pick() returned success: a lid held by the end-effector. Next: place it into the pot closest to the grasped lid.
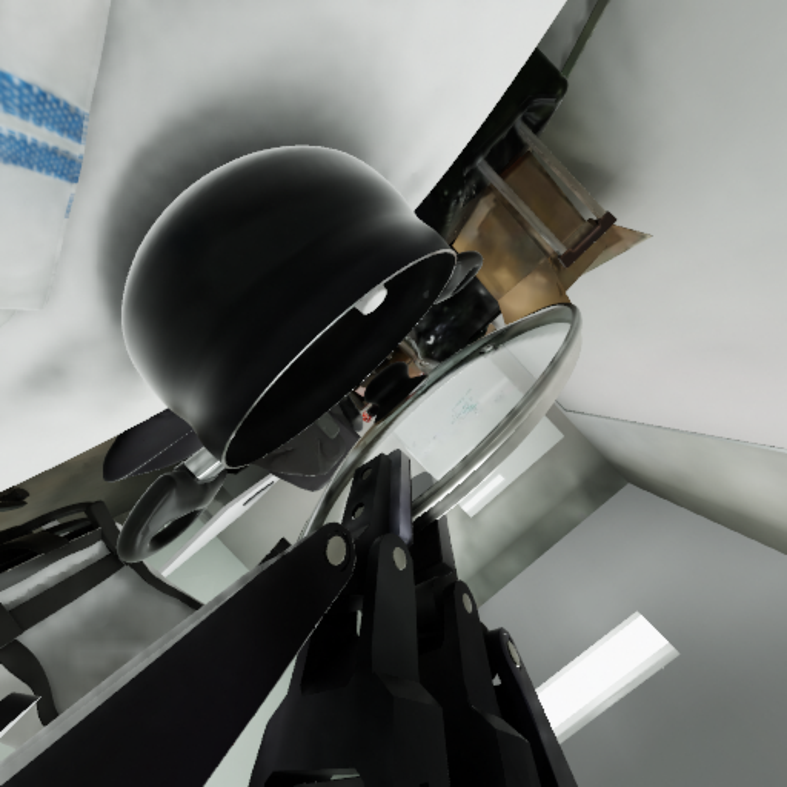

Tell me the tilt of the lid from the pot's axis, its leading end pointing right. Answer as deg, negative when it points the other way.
+1
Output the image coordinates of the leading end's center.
[378, 373]
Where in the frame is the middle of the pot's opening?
[354, 368]
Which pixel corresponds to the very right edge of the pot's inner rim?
[448, 280]
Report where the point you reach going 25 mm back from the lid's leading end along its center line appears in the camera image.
[398, 396]
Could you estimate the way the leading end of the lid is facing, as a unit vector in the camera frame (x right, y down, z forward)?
[-0.68, -0.74, -0.03]
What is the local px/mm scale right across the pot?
1.1
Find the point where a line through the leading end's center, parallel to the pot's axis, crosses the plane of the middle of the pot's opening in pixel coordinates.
[360, 355]
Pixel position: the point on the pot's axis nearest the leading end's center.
[370, 384]
